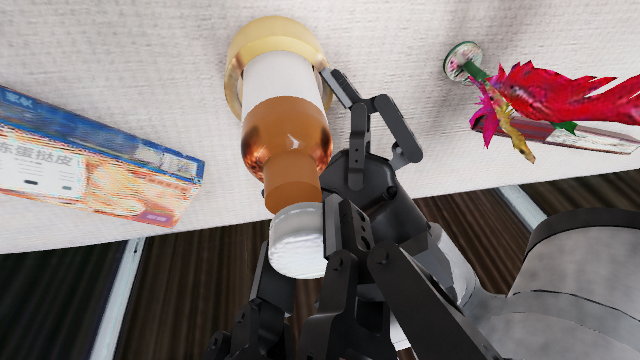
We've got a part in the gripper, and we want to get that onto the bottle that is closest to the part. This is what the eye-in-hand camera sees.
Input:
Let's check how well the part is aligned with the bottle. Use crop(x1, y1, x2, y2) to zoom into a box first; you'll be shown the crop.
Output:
crop(250, 130, 400, 280)
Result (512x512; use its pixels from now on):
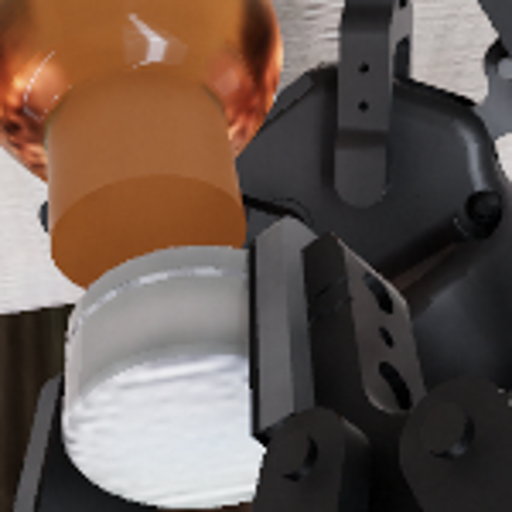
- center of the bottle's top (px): (150, 241)
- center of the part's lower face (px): (197, 334)
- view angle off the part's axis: 51°
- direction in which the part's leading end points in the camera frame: [-0.07, -0.65, 0.75]
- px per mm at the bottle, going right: 5.8
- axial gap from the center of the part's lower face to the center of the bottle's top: 20.0 mm
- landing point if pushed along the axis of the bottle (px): (181, 236)
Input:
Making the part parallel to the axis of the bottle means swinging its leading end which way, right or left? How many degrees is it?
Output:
left, 6°
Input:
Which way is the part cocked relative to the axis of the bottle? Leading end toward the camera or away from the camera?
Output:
away
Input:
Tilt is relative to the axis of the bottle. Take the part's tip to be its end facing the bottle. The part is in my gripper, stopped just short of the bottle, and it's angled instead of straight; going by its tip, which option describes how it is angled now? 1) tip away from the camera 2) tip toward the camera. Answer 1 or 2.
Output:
1
